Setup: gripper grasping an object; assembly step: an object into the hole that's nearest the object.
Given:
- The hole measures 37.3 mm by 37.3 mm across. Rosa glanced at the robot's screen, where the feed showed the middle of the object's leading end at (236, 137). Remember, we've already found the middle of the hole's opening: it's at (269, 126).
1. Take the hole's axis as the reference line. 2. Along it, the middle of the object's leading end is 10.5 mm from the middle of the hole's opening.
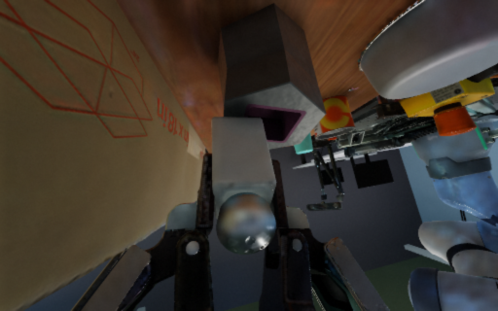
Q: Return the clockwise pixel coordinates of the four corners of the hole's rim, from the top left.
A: (250, 106), (302, 113), (283, 141), (242, 137)
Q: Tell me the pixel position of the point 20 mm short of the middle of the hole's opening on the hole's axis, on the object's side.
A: (271, 148)
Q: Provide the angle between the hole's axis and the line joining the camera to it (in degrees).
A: 53.0
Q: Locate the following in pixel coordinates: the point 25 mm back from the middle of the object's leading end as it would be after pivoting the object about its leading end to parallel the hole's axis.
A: (235, 168)
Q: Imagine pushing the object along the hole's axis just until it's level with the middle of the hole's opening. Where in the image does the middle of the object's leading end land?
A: (236, 126)
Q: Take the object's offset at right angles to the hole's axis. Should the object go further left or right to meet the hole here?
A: right
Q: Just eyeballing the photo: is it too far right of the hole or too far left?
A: It's too far left.
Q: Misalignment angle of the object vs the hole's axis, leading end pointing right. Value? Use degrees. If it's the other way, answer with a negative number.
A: -7.2
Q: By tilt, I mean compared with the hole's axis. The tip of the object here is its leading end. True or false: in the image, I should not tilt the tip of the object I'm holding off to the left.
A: True
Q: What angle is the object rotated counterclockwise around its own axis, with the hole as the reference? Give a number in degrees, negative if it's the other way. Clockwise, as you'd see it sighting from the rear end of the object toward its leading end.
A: 4.0
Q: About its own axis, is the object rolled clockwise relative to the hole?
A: no
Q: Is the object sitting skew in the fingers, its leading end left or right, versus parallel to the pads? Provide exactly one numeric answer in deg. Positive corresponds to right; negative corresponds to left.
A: 0.1
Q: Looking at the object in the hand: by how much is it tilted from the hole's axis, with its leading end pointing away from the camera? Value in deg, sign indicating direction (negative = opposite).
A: 22.7
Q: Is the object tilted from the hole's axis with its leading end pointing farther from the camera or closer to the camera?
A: farther
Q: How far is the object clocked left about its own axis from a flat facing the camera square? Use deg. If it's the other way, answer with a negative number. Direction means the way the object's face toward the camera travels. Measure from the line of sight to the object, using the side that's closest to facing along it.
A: -7.4
